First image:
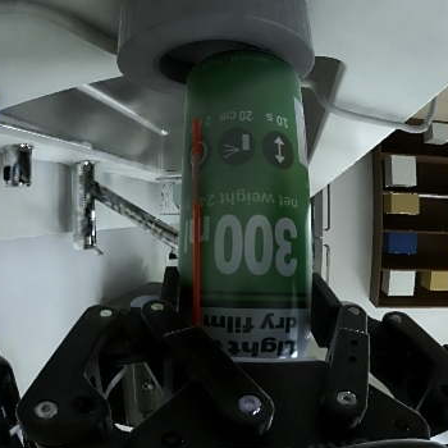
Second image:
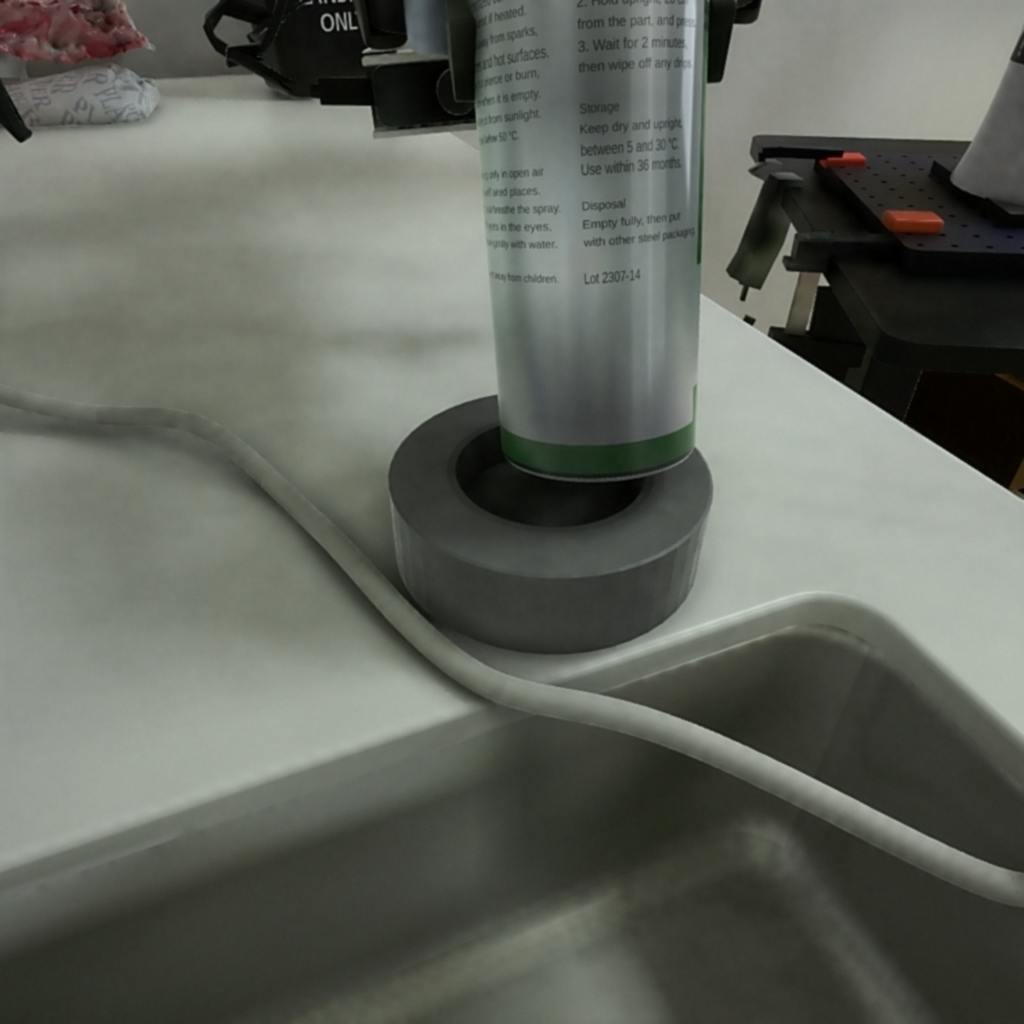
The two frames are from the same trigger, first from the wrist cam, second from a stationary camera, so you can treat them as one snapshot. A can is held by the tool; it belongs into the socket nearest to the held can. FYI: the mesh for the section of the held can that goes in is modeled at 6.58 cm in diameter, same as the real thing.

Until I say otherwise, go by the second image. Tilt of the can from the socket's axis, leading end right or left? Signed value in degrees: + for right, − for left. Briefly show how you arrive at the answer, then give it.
Leading end at (597, 449)
50 mm back along its center line: (594, 301)
If it were straight, that would be at (610, 312)
The difference has a component of 15.9 px left
At about 3.22 px/mm, that's 15.9 / 3.22 = 4.9 mm
Its rear end leans asin(4.9 / 50) = 6° that way, so its leading end points right
Final answer: 6
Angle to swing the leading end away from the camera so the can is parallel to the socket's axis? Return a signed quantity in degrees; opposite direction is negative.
13
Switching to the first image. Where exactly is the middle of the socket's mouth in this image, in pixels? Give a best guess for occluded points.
(216, 66)
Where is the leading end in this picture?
(243, 82)
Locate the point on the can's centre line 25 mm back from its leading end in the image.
(244, 117)
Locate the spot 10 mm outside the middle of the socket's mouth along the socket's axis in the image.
(216, 81)
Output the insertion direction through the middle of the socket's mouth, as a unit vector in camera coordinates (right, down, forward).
[-0.01, -0.99, -0.12]
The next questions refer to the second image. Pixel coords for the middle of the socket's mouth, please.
(550, 467)
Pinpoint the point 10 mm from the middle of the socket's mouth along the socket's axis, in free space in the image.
(551, 443)
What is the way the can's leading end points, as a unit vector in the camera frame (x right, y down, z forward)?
[0.07, 0.91, 0.41]
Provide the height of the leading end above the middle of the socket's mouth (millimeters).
8.6
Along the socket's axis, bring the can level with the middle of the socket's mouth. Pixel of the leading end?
(595, 470)
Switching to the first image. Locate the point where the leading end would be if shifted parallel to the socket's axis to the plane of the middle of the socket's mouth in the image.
(242, 69)
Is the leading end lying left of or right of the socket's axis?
right
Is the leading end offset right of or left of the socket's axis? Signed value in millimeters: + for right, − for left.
15.2
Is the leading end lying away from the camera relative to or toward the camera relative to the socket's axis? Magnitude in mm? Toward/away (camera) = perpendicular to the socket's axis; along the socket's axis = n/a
5.0 mm away
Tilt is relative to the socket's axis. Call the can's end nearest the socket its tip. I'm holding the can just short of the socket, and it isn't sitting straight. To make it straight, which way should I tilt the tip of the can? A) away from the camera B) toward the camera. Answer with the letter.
B
